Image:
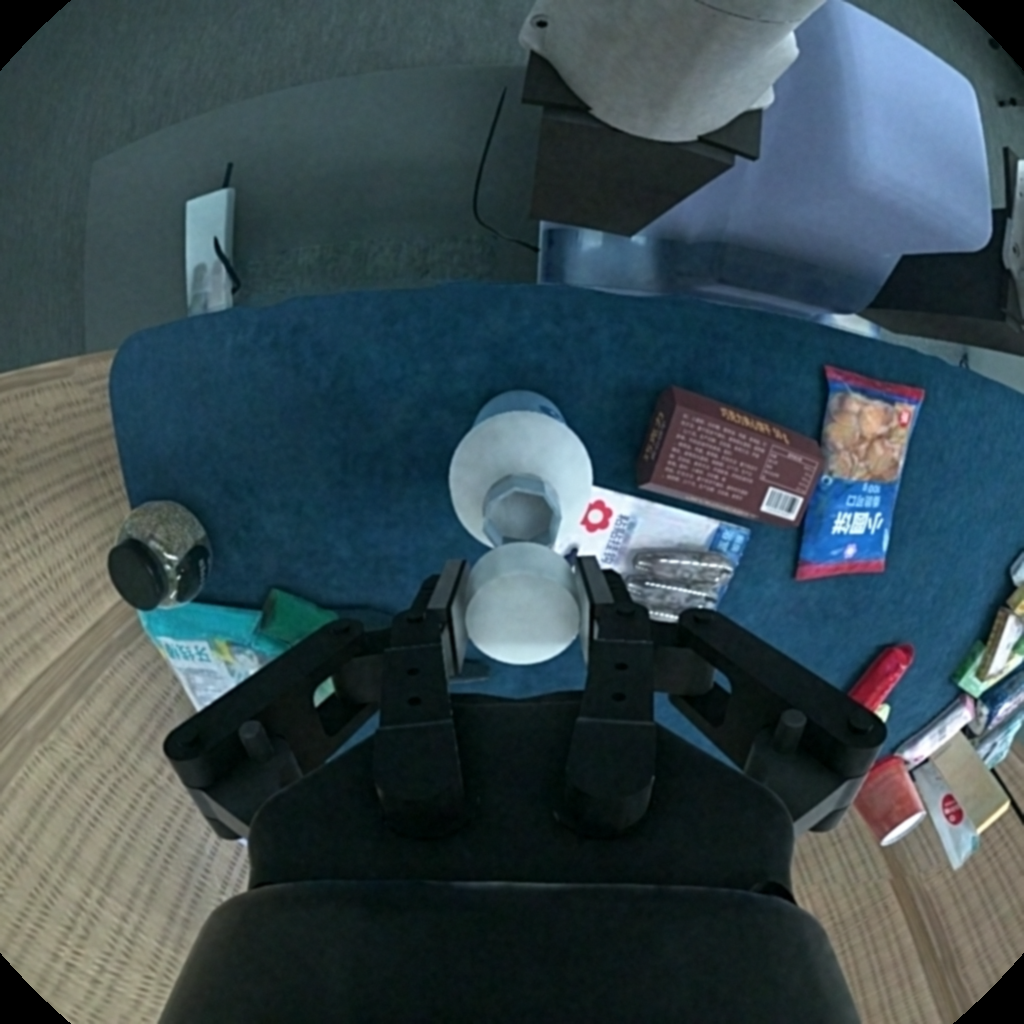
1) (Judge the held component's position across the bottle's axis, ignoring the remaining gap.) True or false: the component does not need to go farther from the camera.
True
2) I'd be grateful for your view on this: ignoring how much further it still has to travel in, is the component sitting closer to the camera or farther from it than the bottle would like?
farther
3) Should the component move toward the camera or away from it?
toward
